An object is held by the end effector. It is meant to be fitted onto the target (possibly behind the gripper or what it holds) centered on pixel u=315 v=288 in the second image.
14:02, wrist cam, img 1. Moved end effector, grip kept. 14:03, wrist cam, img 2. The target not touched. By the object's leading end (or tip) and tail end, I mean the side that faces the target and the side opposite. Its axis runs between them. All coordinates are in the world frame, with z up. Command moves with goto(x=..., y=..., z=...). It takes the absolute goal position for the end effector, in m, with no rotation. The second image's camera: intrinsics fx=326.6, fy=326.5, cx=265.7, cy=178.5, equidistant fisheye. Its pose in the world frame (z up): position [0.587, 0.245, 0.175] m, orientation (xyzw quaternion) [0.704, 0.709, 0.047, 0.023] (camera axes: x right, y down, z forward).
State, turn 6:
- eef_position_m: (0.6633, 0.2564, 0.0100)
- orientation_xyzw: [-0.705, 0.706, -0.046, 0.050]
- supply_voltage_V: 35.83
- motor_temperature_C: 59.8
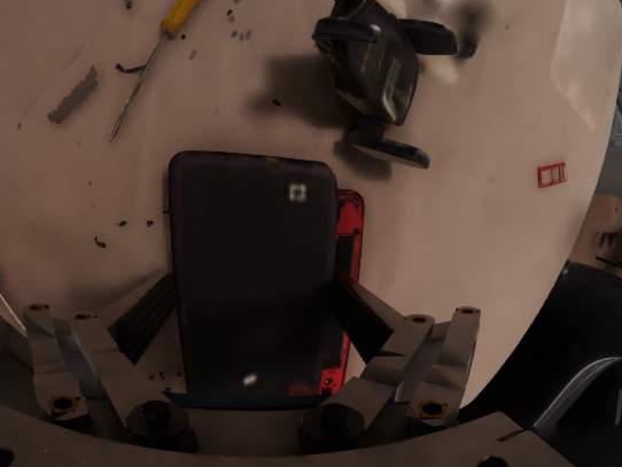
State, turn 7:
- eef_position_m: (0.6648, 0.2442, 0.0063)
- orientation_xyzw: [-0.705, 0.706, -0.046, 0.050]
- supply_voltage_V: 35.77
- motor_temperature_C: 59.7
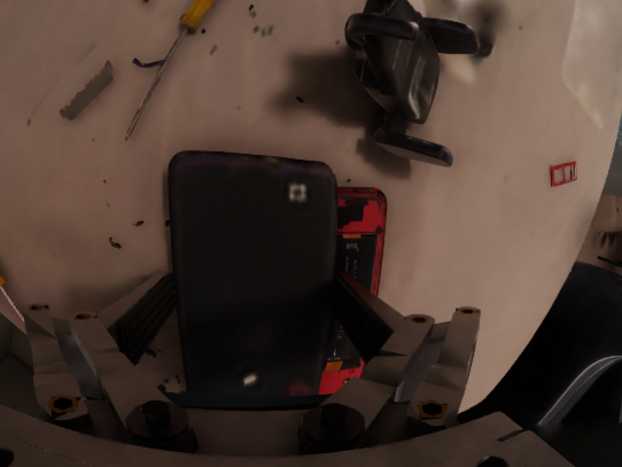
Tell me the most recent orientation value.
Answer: [-0.705, 0.706, -0.046, 0.050]
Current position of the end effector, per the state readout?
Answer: (0.6648, 0.2442, 0.0063)
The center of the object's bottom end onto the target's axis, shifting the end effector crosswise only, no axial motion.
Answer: goto(x=0.6554, y=0.2795, z=0.0063)
